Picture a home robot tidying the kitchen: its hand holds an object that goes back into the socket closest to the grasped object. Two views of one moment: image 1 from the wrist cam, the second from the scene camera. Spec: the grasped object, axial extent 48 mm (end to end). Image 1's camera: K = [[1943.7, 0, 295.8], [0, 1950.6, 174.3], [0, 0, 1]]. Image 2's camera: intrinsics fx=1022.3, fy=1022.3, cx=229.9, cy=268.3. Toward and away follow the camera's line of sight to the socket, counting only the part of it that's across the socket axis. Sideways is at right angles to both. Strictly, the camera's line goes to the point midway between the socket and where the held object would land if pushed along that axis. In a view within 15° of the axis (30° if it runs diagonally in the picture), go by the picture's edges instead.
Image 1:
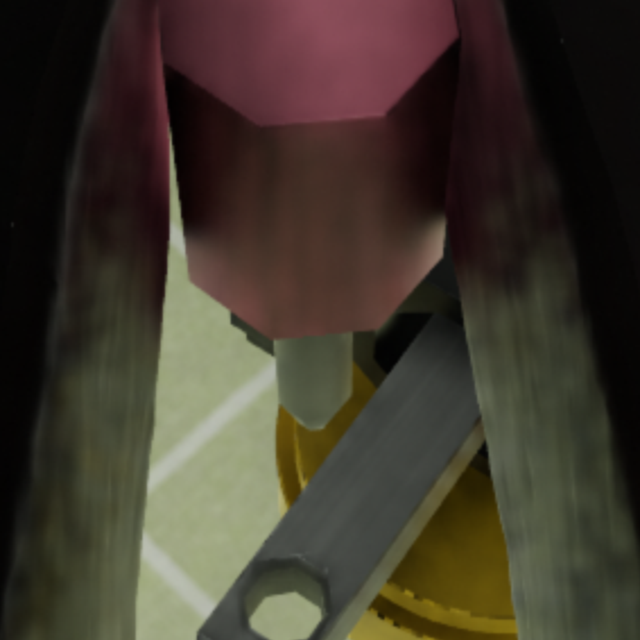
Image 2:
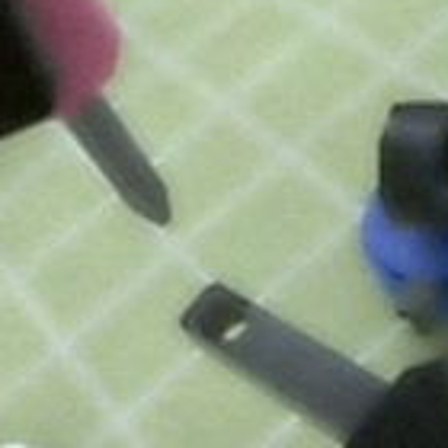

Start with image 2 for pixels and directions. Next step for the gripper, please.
Shift the object 1.0 mm left and 4.2 mm away from the camera. Then guide it straight in.
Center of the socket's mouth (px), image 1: (284, 602)
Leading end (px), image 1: (314, 417)
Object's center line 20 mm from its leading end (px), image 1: (311, 276)
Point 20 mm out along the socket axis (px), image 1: (279, 500)
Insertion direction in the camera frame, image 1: [0.02, 0.55, 0.83]
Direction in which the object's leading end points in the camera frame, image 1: [0.02, 0.54, 0.84]
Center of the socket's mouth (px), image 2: (225, 319)
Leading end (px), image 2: (165, 221)
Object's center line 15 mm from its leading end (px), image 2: (106, 141)
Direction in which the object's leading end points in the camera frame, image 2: [0.39, 0.56, 0.73]
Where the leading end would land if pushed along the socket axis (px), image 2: (244, 333)
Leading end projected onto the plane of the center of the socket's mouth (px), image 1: (317, 562)
